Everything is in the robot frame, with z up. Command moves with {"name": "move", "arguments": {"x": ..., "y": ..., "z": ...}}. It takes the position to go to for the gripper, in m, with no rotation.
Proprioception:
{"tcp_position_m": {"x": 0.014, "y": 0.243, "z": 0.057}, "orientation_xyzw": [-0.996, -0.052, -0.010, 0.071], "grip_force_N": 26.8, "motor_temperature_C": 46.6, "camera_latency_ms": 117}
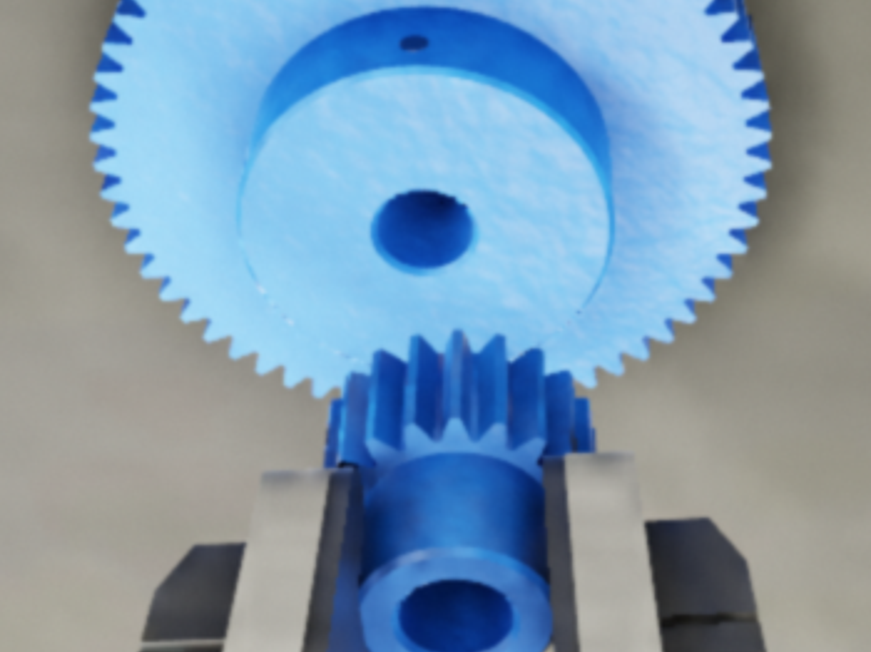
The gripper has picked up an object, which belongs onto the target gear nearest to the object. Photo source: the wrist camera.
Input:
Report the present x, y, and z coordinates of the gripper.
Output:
{"x": 0.014, "y": 0.243, "z": 0.057}
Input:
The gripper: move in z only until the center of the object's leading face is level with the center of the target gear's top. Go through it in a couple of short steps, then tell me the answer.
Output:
Now at {"x": 0.014, "y": 0.243, "z": 0.057}
Move by {"x": 0.000, "y": 0.000, "z": -0.017}
x: 0.014 + 0.000 = 0.014
y: 0.243 + 0.000 = 0.243
z: 0.057 - 0.017 = 0.040
=> {"name": "move", "arguments": {"x": 0.014, "y": 0.243, "z": 0.040}}
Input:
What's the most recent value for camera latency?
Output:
117 ms
